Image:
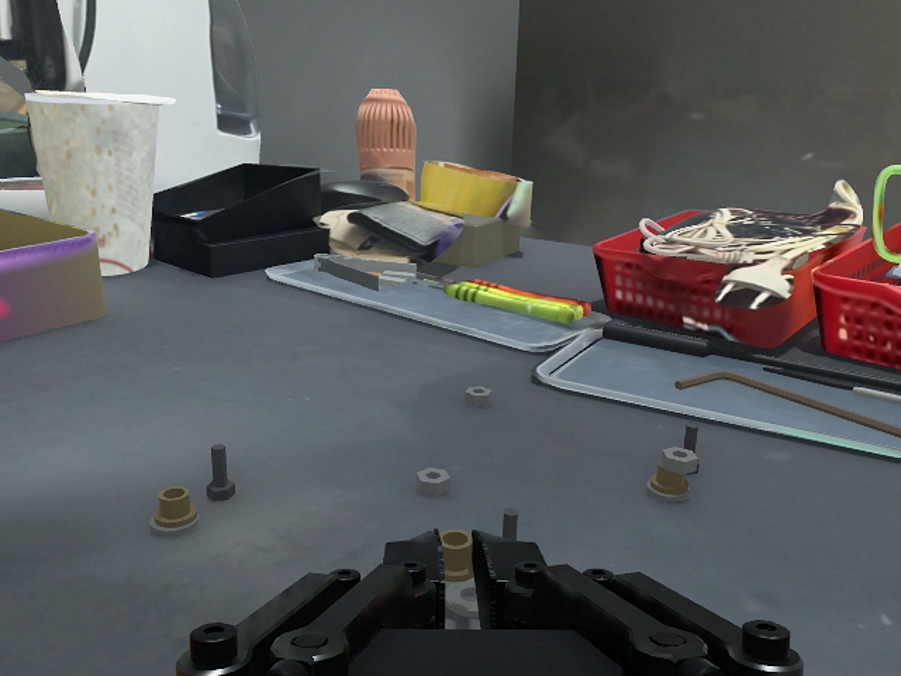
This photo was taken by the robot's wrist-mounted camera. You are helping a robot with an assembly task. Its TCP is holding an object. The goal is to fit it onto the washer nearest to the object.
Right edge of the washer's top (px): (498, 595)
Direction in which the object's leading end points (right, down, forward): [-0.02, 0.95, 0.32]
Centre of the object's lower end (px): (454, 567)
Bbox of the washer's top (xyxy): [444, 578, 498, 611]
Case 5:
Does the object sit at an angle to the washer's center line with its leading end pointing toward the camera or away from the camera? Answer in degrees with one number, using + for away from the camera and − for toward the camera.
+0.6
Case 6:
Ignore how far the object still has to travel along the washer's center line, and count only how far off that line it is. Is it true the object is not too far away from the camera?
Yes
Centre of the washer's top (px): (471, 594)
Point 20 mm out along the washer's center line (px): (474, 534)
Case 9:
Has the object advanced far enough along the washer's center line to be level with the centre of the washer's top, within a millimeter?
No
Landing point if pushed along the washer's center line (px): (452, 616)
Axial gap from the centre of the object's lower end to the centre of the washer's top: 15.9 mm
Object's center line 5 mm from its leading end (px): (454, 551)
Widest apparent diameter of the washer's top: 54 px
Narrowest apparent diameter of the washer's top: 32 px
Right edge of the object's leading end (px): (479, 568)
